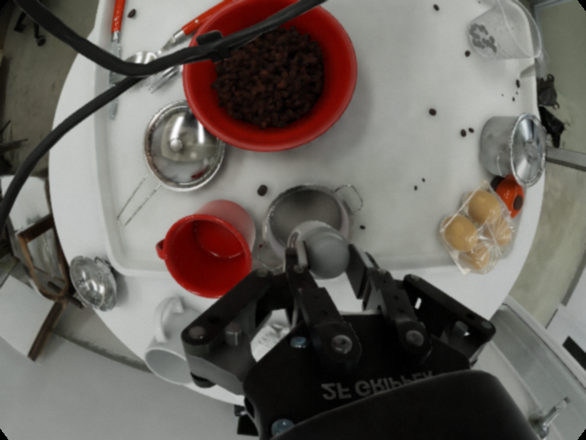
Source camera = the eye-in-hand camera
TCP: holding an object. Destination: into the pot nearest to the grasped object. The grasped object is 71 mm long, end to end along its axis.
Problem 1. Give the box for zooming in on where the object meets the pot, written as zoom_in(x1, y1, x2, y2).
zoom_in(200, 180, 390, 370)
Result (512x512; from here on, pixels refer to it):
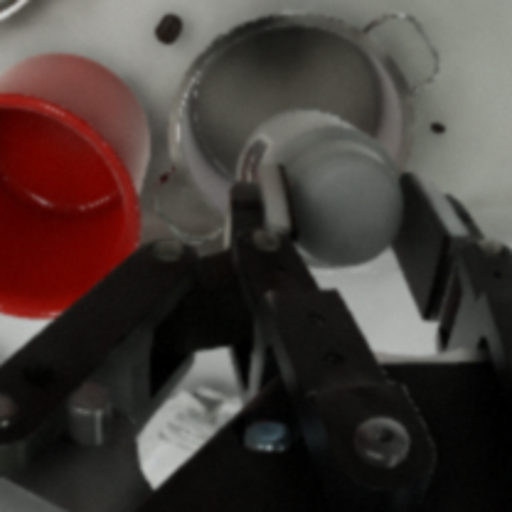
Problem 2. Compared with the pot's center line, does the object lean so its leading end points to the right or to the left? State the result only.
left
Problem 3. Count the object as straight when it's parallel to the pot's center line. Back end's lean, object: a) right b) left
a
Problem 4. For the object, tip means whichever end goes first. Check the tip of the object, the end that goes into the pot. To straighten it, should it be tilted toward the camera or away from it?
Toward the camera
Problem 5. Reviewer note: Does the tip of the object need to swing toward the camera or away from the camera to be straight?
The tip needs to swing 17° toward the camera.
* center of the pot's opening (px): (293, 136)
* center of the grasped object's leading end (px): (305, 177)
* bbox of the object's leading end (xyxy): [236, 108, 372, 244]
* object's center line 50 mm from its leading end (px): (333, 199)
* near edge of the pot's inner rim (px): (264, 27)
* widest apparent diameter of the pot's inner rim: 228 px
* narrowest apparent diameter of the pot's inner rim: 211 px
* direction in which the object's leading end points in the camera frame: [-0.07, -0.02, 1.00]
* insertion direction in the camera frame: [-0.03, -0.32, 0.95]
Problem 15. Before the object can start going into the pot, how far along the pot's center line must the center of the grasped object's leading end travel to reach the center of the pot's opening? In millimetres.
Can't tell exactly at this size: about 16 to 43 mm. A closer look would settle it.
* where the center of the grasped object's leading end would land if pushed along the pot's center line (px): (294, 136)
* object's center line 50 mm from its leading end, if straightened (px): (325, 253)
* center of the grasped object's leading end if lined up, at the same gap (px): (303, 178)
